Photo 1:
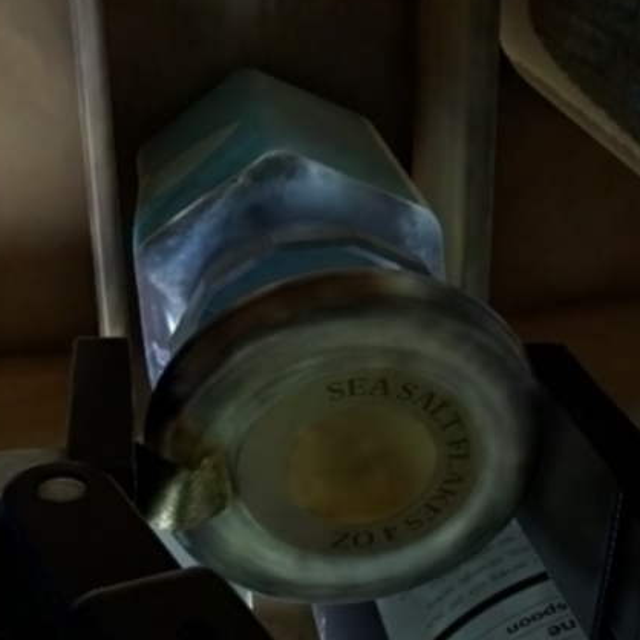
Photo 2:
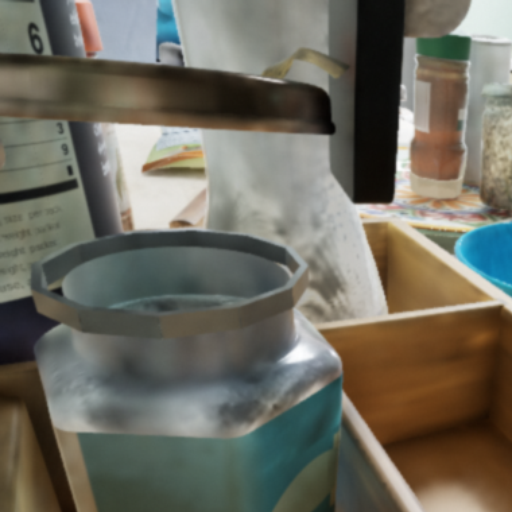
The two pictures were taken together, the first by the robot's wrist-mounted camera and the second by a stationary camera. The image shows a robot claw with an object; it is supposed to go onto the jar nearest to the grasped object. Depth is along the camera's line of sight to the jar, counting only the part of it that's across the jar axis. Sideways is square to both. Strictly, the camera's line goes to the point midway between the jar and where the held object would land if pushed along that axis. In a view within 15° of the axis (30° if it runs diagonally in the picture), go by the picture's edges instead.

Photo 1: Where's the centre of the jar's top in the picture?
[318, 375]
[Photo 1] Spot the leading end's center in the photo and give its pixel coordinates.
[341, 432]
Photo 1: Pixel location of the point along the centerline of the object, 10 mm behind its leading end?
[354, 485]
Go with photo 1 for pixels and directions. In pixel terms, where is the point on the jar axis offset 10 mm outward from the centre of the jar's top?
[331, 409]
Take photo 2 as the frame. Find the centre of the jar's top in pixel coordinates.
[179, 265]
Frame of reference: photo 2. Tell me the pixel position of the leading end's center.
[168, 125]
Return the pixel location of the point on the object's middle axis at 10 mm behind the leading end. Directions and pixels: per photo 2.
[158, 52]
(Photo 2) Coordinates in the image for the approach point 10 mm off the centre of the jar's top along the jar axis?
[169, 209]
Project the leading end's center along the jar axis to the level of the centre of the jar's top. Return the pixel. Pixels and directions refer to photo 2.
[192, 274]
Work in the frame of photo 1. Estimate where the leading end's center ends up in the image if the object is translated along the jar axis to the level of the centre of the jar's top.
[308, 344]
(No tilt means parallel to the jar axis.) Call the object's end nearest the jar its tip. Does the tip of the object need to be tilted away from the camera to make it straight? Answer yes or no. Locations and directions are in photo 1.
yes
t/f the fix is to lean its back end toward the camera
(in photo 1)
true
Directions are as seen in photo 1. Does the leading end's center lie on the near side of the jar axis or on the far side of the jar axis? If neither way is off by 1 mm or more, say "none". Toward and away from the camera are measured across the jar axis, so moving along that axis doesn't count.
near side
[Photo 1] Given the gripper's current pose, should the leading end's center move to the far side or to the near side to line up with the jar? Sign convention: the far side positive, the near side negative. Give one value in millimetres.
5.3
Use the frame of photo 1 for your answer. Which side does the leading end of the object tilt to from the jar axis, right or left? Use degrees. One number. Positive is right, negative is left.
4
